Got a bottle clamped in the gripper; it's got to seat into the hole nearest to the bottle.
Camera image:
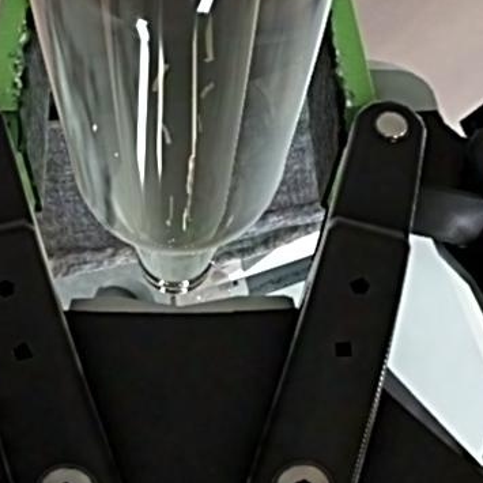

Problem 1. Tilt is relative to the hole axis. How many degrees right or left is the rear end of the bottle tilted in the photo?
13° left.
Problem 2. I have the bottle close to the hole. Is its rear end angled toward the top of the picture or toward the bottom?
Top
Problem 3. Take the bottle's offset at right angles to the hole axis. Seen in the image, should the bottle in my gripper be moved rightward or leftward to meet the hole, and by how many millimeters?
Rightward, 4.3 mm
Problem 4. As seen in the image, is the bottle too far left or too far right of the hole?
Too far left
